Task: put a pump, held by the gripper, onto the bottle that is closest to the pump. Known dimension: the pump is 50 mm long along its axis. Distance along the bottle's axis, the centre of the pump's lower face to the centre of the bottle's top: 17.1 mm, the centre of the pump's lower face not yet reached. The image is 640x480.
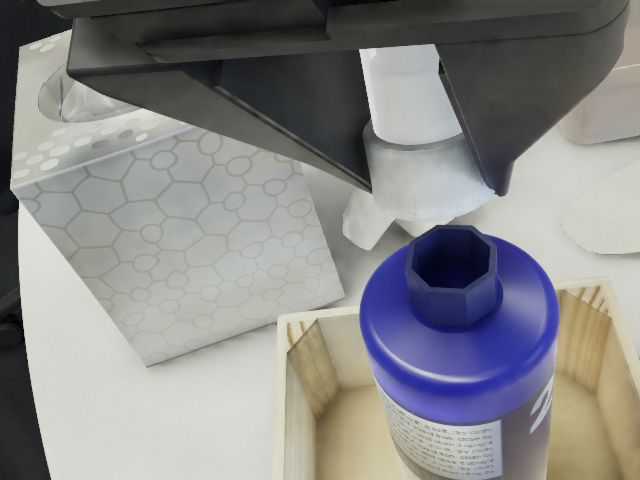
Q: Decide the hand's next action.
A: Tilt the pump's top 13.5° toward the viewer, pivoting on its leading end. Shift the pump 1.9 mm to the right and 6.7 mm toward the viewer. Then push it straight on.
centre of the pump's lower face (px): (434, 187)
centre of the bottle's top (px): (450, 257)
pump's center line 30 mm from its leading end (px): (416, 60)
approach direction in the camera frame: [0.20, 0.65, 0.73]
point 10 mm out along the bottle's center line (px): (447, 229)
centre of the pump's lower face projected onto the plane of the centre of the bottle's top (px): (440, 237)
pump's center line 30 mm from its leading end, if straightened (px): (422, 76)
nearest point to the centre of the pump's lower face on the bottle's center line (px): (445, 207)
